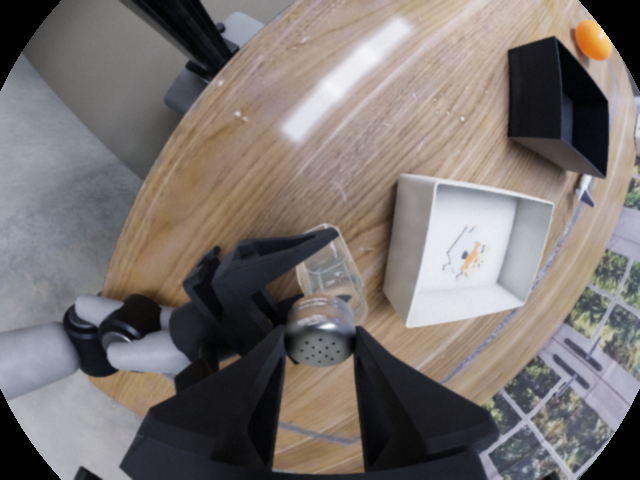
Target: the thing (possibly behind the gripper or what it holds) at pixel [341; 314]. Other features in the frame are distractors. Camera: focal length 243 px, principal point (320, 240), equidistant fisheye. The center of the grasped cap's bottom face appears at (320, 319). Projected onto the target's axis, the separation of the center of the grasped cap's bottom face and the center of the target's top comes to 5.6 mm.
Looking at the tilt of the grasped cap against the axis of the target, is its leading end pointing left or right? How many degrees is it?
right, 8°
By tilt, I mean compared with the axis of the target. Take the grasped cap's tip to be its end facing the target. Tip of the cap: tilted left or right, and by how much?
Right by 8°
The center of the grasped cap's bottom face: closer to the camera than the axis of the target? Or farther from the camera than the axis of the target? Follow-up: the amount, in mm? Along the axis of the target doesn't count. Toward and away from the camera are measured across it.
closer, 4.2 mm
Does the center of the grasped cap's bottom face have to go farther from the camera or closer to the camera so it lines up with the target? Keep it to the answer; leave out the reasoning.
farther
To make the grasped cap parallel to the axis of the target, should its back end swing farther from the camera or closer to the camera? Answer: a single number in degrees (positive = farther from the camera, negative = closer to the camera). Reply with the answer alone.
-5
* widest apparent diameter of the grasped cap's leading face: 66 px
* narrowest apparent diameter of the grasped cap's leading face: 47 px
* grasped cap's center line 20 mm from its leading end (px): (320, 350)
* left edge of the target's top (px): (313, 320)
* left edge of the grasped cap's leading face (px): (288, 323)
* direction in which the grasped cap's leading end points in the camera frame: [0.01, -0.43, 0.90]
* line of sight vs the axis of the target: 38°
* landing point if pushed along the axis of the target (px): (319, 313)
